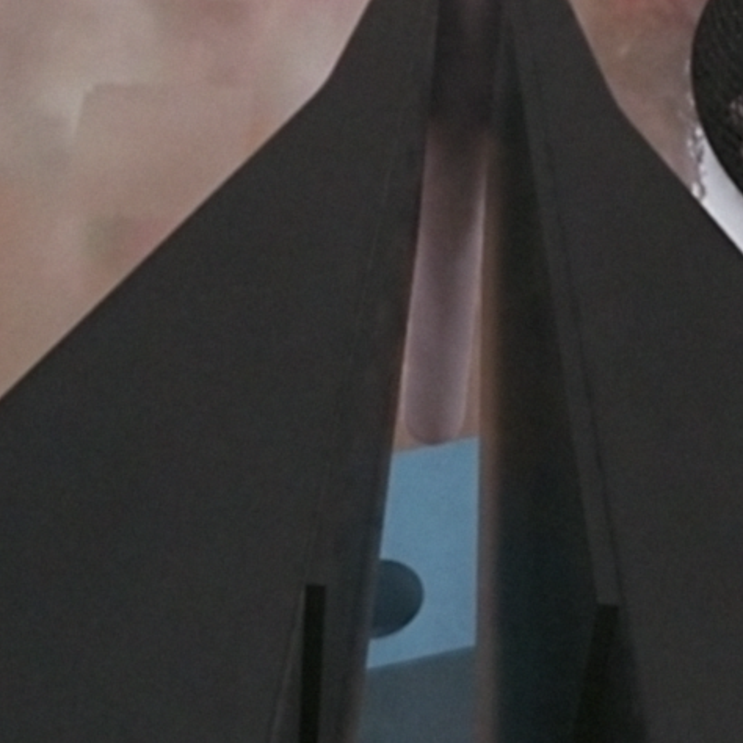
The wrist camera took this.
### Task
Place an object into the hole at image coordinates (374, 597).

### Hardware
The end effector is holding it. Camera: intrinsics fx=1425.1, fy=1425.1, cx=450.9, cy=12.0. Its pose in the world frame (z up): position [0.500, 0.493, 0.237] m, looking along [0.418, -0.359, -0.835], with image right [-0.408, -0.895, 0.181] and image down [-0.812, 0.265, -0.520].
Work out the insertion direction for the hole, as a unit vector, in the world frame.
[-0.59, 0.00, -0.81]
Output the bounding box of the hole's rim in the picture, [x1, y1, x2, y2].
[325, 559, 423, 638]
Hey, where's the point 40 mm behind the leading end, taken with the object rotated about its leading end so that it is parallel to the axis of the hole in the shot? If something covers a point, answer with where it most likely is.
[386, 100]
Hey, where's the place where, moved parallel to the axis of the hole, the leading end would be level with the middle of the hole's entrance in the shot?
[455, 628]
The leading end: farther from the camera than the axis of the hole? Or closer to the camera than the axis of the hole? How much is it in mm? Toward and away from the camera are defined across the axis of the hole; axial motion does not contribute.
closer, 6.3 mm
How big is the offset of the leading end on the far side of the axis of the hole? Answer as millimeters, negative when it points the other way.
-6.3
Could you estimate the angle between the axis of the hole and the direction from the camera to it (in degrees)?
43°
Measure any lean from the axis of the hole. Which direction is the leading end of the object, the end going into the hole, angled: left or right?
left
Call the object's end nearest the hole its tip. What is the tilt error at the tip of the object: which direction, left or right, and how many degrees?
Left, 10°
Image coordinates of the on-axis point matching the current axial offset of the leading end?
[344, 410]
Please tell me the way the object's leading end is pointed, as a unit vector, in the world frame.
[-0.51, 0.15, -0.85]
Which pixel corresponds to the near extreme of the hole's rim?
[379, 638]
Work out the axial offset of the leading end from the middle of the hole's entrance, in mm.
27.7 mm
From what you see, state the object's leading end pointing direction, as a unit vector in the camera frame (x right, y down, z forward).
[-0.08, 0.89, 0.44]
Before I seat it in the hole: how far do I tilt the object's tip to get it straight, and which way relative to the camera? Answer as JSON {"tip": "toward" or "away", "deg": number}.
{"tip": "toward", "deg": 2}
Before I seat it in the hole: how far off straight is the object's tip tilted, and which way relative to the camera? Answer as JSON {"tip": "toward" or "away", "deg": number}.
{"tip": "away", "deg": 2}
